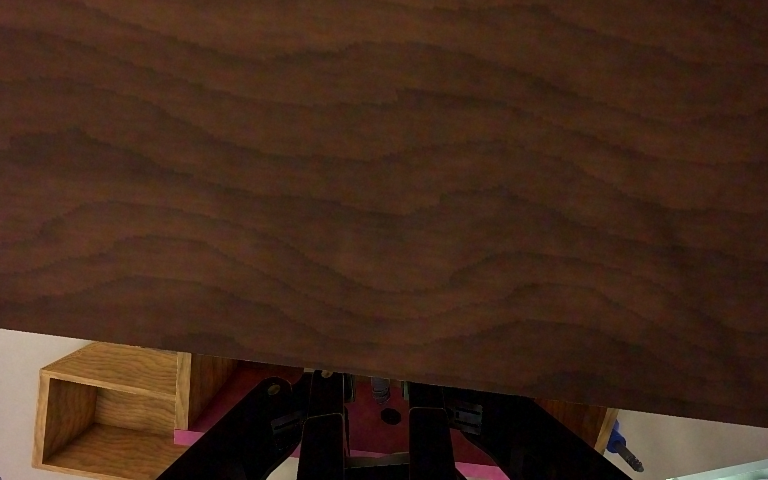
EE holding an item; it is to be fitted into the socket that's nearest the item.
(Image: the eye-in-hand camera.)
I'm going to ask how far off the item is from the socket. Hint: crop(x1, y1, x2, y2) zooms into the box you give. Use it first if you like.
crop(320, 360, 420, 460)
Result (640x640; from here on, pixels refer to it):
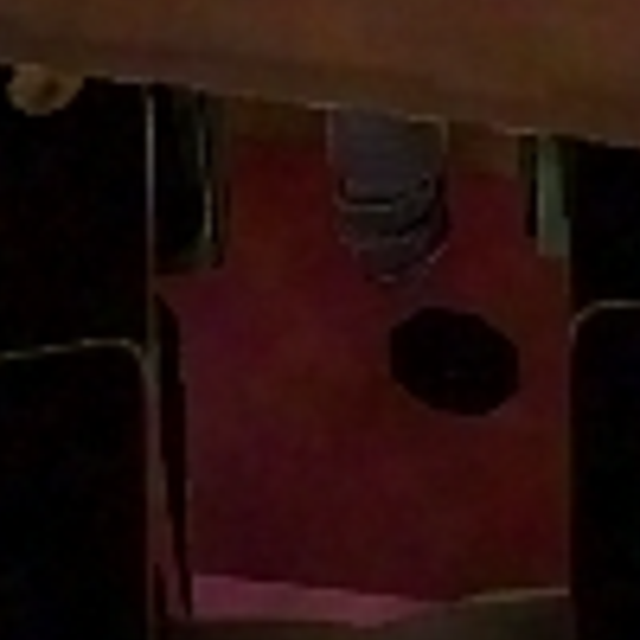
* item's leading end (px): (396, 268)
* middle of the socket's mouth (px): (455, 352)
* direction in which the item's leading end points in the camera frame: [0.06, 0.98, 0.18]
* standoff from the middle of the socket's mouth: 9 mm
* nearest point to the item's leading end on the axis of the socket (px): (473, 260)
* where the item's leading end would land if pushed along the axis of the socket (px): (379, 362)
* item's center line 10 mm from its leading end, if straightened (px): (416, 163)
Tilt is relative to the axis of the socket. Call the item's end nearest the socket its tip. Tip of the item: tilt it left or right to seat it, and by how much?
Left by 12.8°
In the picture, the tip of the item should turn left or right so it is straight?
left
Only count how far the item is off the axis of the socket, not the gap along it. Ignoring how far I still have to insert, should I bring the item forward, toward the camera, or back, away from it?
I should bring it back.
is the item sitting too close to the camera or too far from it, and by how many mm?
too close to the camera, 3 mm
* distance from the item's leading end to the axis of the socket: 7 mm
